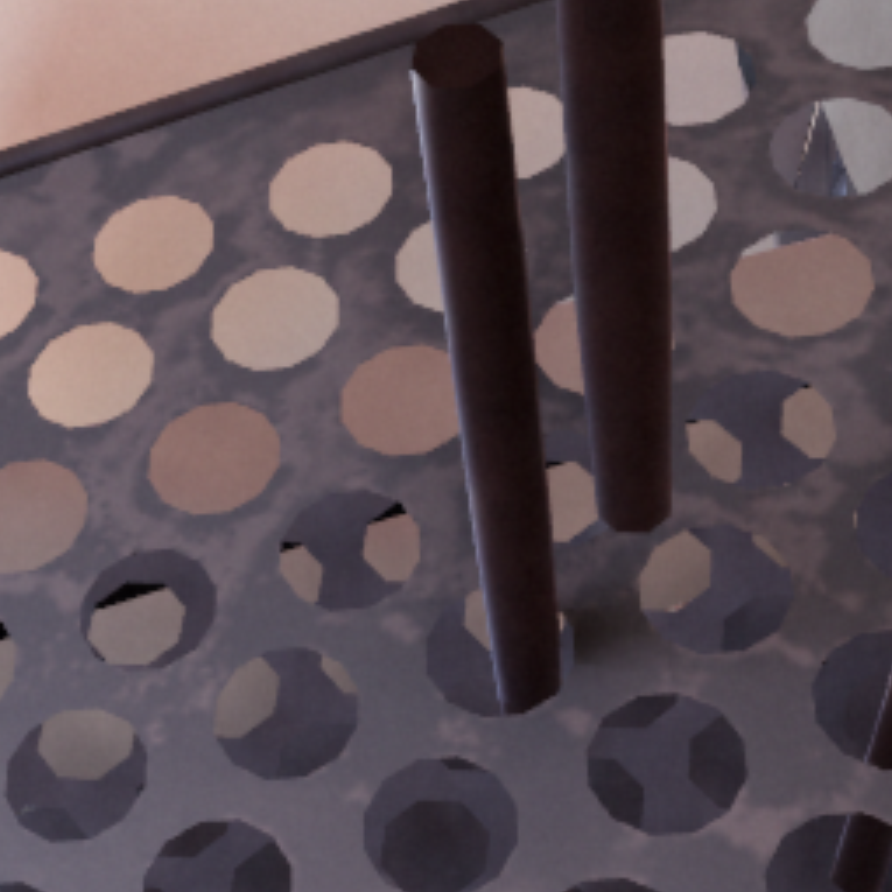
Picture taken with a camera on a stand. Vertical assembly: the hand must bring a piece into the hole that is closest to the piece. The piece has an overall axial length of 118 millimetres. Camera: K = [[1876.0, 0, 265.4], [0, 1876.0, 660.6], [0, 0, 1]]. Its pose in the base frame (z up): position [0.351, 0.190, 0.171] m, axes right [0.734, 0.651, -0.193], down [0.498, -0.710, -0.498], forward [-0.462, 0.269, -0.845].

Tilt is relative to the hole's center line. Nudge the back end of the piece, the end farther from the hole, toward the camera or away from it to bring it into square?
Away from it
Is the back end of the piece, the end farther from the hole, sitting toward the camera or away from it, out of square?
Toward the camera
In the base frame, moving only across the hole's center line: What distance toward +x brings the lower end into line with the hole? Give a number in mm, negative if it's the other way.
2.5
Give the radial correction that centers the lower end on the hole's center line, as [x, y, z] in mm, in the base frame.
[2.5, -1.7, 0.0]
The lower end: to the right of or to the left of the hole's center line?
Left
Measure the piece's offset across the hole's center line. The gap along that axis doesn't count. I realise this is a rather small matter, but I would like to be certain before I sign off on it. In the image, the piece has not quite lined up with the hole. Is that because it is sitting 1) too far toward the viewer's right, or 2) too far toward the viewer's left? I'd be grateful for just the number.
2
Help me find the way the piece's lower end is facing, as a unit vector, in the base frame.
[-0.02, 0.02, -1.00]
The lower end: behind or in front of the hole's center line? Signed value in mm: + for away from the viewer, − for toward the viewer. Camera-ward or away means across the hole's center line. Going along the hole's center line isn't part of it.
2.9
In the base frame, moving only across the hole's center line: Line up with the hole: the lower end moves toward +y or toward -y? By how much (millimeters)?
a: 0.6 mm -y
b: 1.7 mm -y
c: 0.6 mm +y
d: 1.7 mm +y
b
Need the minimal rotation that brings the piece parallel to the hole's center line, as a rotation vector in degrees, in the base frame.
[-1, -1, 0]
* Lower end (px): (634, 502)
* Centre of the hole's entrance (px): (664, 763)
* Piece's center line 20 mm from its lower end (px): (622, 179)
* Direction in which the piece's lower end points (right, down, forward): [0.19, 0.47, 0.86]
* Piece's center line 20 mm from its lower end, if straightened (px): (618, 166)
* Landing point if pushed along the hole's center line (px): (644, 714)
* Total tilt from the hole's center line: 2°
